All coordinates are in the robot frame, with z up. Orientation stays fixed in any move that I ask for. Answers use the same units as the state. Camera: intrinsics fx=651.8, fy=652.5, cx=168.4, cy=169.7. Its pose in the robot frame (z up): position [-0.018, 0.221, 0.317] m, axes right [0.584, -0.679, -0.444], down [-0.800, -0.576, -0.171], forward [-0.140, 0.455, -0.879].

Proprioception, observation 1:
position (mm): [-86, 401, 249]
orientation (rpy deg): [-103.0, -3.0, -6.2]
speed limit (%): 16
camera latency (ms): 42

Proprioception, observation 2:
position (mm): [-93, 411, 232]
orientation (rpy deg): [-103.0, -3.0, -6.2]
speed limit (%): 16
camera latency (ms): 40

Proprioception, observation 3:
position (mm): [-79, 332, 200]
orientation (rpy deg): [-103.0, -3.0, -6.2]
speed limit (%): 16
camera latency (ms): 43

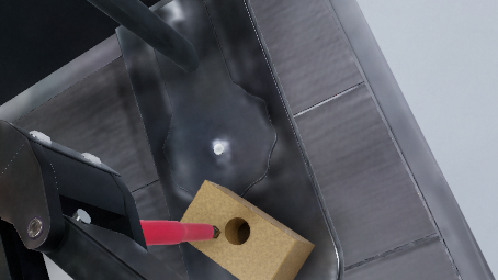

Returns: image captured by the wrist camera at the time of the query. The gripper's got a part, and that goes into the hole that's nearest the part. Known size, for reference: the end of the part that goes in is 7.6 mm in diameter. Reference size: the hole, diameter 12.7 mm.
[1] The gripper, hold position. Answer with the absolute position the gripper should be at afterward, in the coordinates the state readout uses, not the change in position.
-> [-79, 332, 200]
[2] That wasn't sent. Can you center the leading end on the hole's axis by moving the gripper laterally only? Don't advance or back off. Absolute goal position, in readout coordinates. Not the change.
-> [-74, 326, 200]
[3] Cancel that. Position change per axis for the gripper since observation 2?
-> [14, -79, -32]
